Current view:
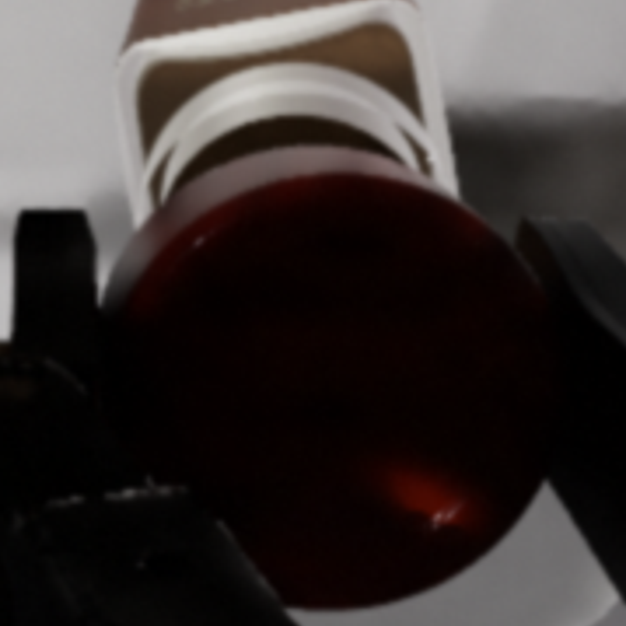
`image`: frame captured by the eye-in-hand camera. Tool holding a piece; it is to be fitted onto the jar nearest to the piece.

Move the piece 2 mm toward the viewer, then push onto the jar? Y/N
No. Swing the piece's back end 9.1 deg to the left and 5.7 deg away from the viewer, pivoting on its leading end. Then make that move, and push it straight on.
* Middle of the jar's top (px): [294, 245]
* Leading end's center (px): [305, 352]
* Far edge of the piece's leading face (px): [324, 553]
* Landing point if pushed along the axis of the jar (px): [298, 260]
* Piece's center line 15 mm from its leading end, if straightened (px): [311, 417]
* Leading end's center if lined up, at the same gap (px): [301, 334]
